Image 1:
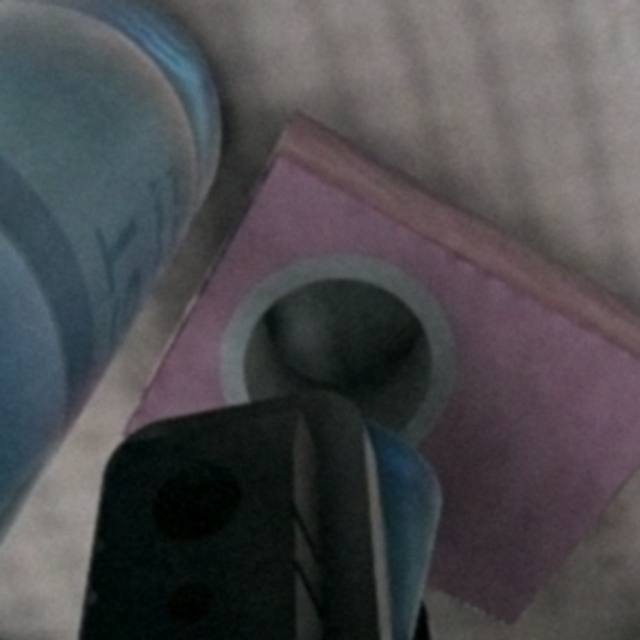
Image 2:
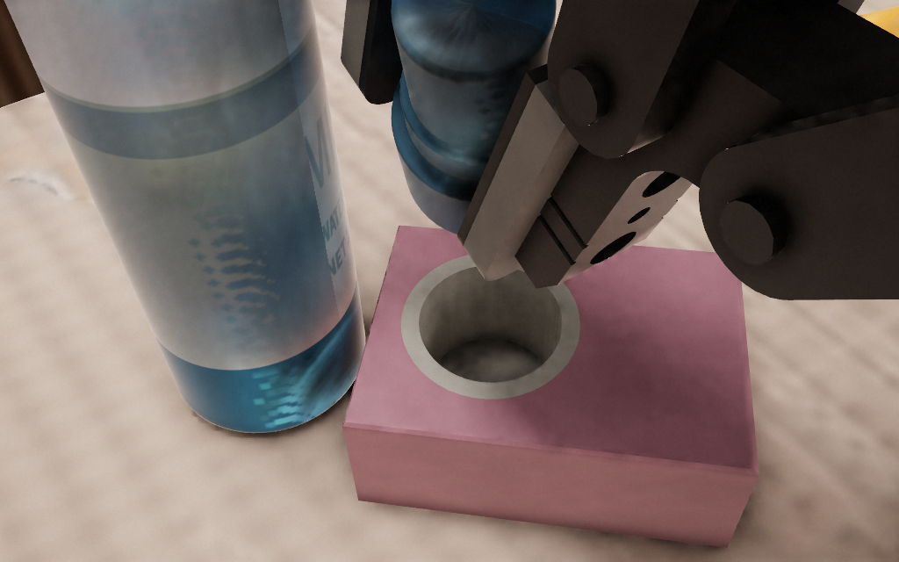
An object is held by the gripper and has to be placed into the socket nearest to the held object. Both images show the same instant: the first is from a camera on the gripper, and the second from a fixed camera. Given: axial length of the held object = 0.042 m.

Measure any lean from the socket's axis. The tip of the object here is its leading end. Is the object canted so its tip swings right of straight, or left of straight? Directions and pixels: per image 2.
Right
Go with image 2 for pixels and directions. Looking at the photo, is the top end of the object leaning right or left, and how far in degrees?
Left, 1.7°
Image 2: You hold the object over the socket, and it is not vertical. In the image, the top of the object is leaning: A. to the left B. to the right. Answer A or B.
A
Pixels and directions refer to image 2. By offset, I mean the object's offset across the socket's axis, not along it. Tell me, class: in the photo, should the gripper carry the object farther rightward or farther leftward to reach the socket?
It should carry it farther rightward.
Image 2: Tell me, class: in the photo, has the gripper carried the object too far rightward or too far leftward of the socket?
It has carried it too far leftward.
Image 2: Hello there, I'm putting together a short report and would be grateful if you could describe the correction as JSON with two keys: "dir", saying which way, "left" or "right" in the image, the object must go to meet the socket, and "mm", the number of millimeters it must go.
{"dir": "right", "mm": 0.9}
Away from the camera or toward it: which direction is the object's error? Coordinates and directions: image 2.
Away from the camera.
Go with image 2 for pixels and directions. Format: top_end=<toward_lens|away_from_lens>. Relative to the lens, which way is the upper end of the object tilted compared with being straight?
top_end=toward_lens
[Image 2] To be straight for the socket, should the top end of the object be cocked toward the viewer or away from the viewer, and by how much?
Away from the viewer, 25.7°
